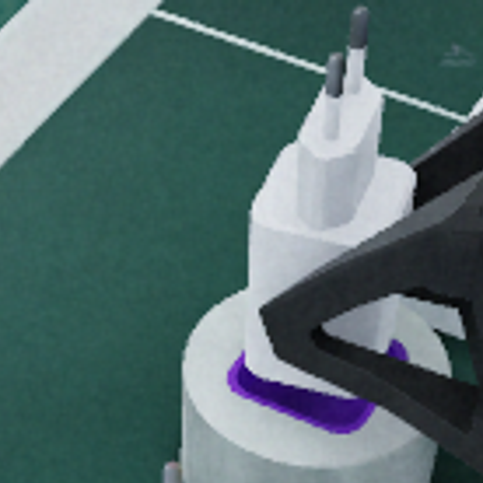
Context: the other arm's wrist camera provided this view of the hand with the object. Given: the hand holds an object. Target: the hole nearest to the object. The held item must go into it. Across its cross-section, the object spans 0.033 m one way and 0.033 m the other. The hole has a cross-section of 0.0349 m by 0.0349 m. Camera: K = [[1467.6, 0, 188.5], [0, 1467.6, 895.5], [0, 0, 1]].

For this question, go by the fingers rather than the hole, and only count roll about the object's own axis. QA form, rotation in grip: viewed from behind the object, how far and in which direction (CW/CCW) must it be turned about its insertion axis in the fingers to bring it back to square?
10° CW

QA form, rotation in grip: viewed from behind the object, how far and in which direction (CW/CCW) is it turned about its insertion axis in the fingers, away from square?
10° CCW

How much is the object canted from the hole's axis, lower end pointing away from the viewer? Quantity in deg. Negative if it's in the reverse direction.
-1

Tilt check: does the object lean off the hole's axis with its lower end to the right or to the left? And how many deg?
Right, 1°

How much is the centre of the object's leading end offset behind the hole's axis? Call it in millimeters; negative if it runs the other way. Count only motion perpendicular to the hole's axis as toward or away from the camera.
-0.4

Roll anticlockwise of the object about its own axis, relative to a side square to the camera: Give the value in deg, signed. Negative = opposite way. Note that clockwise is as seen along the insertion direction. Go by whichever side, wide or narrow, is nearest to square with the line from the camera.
-13

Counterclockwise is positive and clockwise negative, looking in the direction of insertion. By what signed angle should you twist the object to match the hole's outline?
-9°

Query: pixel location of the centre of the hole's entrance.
(317, 366)

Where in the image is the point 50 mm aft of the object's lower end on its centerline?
(337, 165)

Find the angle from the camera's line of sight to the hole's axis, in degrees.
49°

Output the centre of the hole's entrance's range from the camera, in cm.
40.7 cm

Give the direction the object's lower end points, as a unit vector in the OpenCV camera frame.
[0.00, 0.50, 0.87]

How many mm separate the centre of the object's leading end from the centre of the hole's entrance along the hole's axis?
6.8 mm

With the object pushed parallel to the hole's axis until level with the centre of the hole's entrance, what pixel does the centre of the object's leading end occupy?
(317, 368)

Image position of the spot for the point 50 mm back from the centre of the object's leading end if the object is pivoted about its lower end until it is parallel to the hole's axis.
(342, 168)

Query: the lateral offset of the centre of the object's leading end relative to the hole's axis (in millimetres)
0.4 mm
